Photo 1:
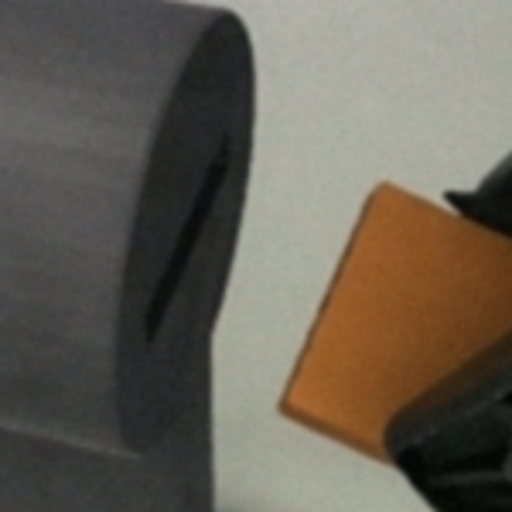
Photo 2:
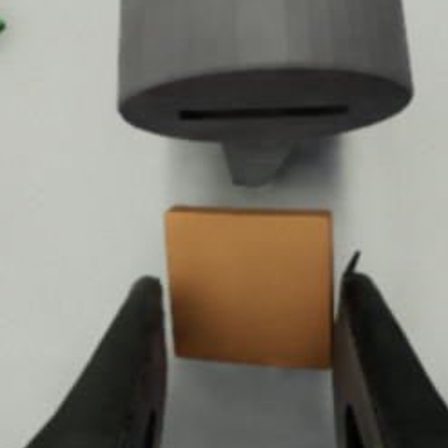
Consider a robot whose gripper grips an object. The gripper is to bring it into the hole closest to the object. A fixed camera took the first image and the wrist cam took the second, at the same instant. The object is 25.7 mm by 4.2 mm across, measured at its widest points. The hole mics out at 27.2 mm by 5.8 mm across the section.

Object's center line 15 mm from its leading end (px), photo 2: x=250, y=301
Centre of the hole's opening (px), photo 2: x=266, y=113
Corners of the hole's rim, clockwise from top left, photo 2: x=177, y=110, x=355, y=104, x=349, y=114, x=180, y=120
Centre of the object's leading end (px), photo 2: x=246, y=211
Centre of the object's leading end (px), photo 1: x=327, y=295
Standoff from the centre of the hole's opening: 15.3 mm
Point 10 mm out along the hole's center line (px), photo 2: x=269, y=176
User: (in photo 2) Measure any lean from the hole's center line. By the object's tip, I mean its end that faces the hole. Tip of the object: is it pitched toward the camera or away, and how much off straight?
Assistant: Toward, 22°
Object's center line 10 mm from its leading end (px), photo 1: x=421, y=338
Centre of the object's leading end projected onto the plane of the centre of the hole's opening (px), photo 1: x=177, y=264
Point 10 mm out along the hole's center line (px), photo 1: x=285, y=256
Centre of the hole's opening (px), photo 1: x=188, y=237
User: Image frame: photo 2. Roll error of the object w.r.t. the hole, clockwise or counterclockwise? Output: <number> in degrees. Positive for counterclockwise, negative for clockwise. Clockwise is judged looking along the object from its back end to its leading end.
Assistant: +17
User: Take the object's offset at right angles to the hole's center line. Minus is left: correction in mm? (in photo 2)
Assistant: 3.7 mm
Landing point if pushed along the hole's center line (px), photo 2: x=242, y=114
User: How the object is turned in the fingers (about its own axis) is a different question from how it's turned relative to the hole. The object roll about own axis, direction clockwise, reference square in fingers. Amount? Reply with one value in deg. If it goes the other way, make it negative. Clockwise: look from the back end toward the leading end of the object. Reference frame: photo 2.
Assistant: -14
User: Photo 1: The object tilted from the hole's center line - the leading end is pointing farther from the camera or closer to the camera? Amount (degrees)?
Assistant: 18 degrees closer
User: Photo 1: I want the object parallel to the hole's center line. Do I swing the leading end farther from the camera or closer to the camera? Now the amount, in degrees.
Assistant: 18 degrees farther
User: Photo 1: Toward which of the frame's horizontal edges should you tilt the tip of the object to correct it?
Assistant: Toward the bottom edge
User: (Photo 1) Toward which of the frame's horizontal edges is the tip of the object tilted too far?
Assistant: Toward the top edge
